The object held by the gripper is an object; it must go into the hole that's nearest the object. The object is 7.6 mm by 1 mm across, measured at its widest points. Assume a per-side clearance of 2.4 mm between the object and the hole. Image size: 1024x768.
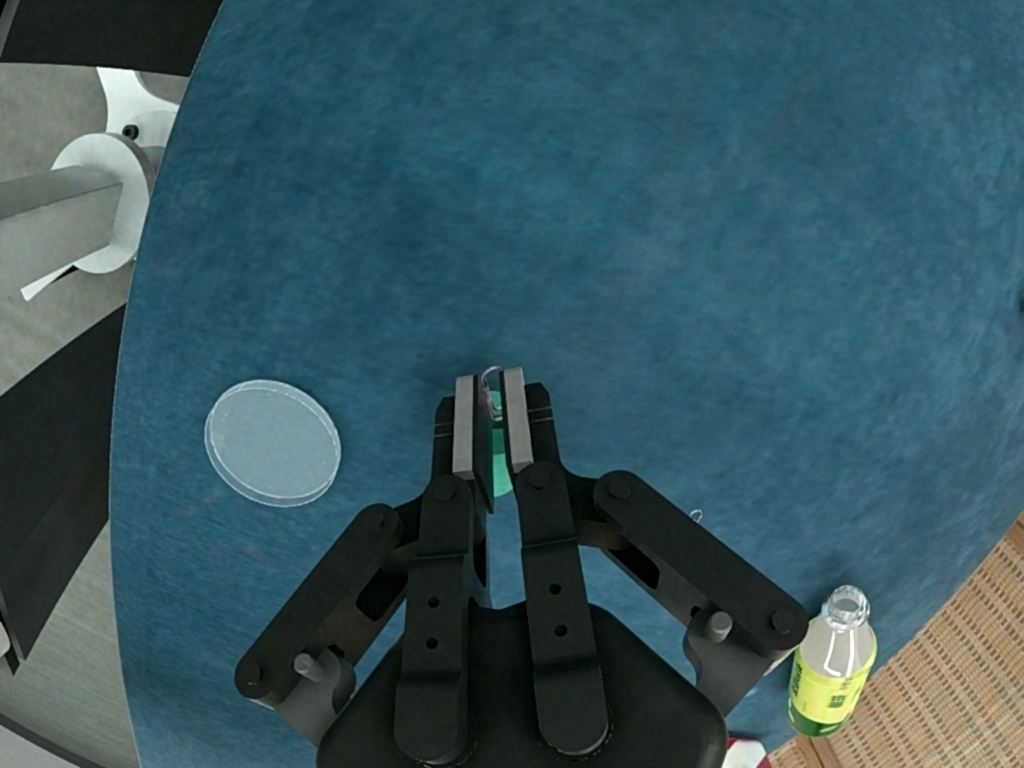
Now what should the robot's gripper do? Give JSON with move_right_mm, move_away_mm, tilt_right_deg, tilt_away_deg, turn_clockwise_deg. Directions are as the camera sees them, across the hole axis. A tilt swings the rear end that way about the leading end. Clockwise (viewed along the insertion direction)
{"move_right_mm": -4.1, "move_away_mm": 2.2, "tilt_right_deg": 13, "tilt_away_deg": 5, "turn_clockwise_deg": 23}
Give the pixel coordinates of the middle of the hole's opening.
[491, 421]
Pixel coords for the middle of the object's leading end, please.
[504, 418]
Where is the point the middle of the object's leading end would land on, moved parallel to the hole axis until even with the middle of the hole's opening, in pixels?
[502, 428]
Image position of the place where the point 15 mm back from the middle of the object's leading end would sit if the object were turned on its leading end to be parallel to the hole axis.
[507, 391]
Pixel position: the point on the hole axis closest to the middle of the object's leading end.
[492, 411]
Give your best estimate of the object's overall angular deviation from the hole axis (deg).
14
